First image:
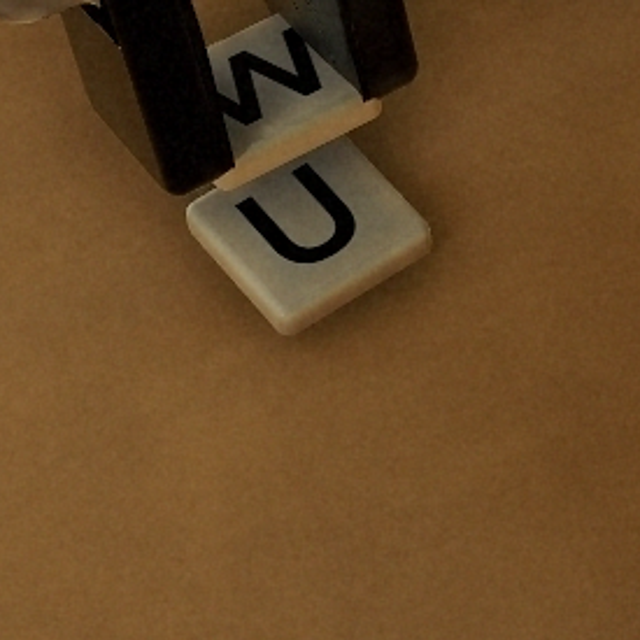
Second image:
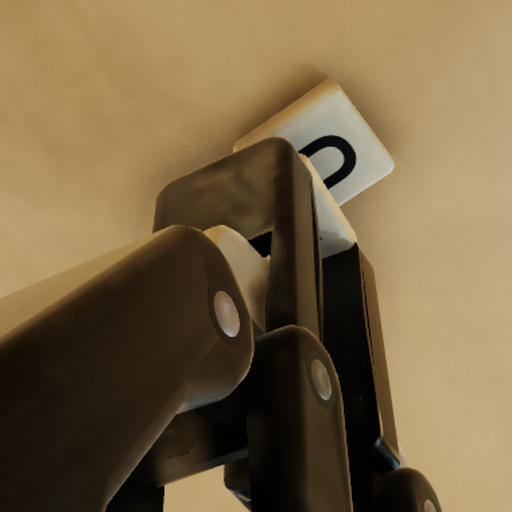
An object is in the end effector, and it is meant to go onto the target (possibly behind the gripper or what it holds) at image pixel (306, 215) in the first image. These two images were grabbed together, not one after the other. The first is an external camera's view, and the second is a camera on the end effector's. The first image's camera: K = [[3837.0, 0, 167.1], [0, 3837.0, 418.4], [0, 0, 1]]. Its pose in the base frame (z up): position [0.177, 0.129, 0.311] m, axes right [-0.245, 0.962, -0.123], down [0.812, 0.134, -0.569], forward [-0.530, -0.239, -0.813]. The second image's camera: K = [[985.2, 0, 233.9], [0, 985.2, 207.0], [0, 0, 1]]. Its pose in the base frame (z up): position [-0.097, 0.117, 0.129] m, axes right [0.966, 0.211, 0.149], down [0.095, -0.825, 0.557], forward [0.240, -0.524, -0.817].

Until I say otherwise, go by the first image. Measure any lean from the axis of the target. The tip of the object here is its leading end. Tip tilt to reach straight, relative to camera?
13° away from the camera.

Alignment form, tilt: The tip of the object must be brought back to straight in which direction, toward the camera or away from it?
The tip must be brought back 13° away from the camera.

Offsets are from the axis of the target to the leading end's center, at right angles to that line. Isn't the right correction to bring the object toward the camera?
Yes

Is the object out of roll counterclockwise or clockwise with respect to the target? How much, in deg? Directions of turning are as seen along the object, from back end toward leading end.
6° clockwise

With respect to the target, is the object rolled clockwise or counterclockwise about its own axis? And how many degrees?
6° clockwise

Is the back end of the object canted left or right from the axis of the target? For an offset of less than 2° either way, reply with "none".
Left
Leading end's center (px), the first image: (265, 112)
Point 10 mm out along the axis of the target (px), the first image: (297, 154)
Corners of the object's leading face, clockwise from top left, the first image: (146, 108), (306, 30), (388, 116), (223, 198)
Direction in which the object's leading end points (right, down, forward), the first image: [0.24, 0.72, 0.65]
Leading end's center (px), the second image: (274, 214)
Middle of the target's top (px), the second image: (317, 164)
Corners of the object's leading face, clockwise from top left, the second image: (187, 192), (303, 147), (359, 236), (249, 274)
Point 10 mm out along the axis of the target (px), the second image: (332, 200)
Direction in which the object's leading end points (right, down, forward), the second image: [0.06, -0.67, 0.74]
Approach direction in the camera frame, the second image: [-0.15, -0.56, 0.82]
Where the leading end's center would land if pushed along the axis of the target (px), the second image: (266, 188)
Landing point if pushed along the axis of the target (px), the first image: (272, 156)

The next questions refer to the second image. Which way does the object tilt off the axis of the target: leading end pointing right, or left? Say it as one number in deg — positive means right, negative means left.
14
